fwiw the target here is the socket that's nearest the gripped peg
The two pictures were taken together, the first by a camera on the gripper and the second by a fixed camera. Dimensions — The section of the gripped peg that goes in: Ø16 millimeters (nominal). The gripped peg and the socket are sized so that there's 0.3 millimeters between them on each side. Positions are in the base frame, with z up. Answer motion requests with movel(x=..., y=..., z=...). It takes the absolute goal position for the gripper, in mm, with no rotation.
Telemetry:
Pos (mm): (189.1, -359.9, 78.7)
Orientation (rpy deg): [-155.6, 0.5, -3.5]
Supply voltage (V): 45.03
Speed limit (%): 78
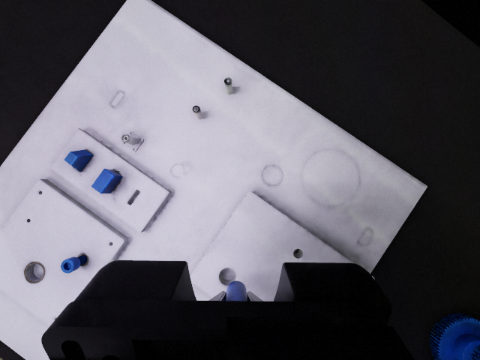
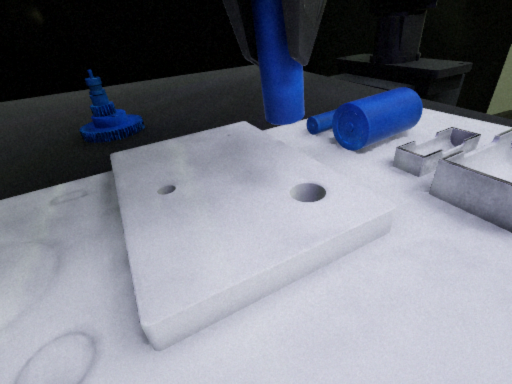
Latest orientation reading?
[-155.6, 0.5, -3.5]
